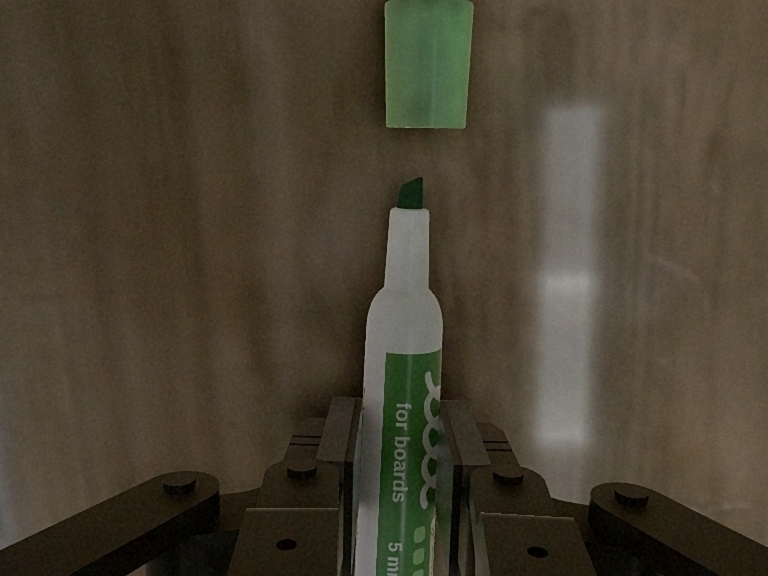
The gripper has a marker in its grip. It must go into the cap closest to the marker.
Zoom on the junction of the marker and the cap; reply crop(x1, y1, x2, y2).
crop(240, 70, 510, 340)
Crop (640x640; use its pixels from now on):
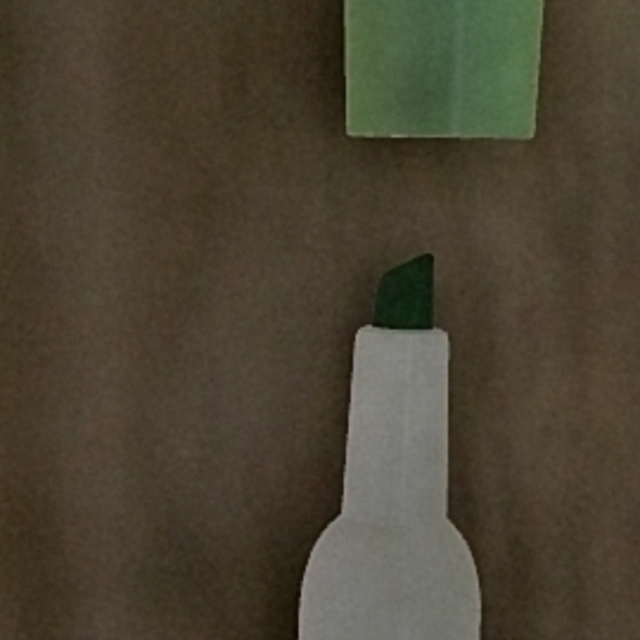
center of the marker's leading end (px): [415, 252]
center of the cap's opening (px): [439, 136]
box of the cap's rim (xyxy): [382, 135, 497, 137]
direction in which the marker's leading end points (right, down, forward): [0.04, -0.98, -0.18]
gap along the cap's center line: 9.6 mm
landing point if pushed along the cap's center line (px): [418, 136]
